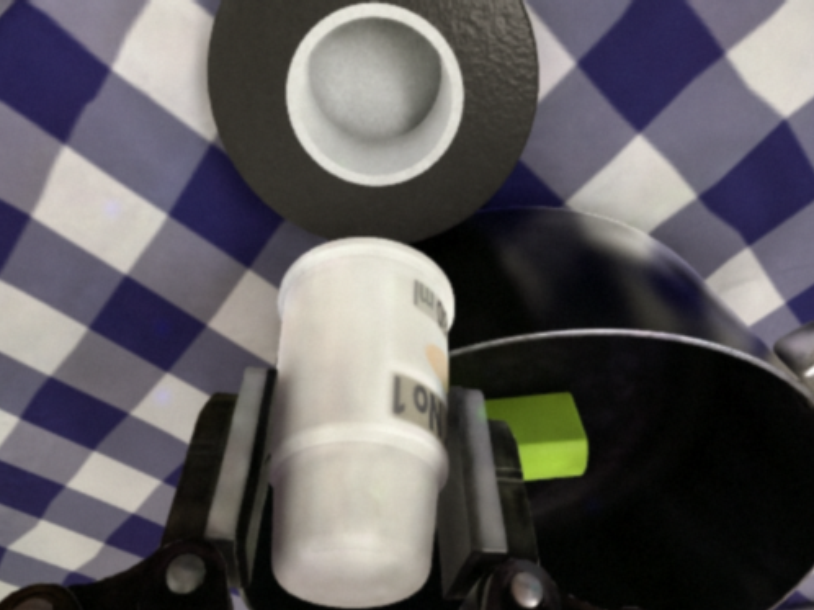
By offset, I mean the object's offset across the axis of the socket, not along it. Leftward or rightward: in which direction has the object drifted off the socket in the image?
Leftward
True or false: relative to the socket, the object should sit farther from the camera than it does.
False
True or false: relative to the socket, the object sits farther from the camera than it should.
True
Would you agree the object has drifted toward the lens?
No
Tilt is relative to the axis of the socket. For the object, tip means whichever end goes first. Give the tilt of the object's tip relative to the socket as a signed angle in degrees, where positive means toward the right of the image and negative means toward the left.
+1.8°
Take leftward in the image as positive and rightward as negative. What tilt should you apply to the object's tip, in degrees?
1.8°
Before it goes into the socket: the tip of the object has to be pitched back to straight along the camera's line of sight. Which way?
Away from the lens
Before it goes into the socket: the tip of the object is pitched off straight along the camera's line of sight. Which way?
Toward the lens
